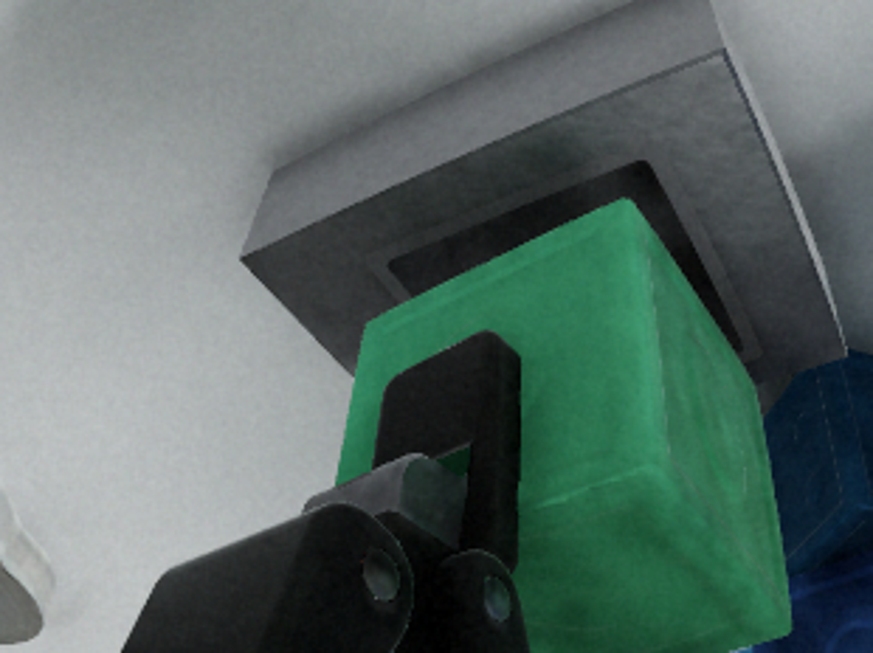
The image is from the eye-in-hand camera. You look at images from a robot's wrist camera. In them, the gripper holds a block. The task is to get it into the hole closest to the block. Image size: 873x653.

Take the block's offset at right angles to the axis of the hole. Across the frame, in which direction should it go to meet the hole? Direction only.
right
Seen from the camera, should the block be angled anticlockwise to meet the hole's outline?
No
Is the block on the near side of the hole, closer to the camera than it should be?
Yes
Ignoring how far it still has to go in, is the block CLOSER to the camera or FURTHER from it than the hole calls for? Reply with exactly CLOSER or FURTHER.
CLOSER
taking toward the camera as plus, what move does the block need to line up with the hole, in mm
-8.9 mm
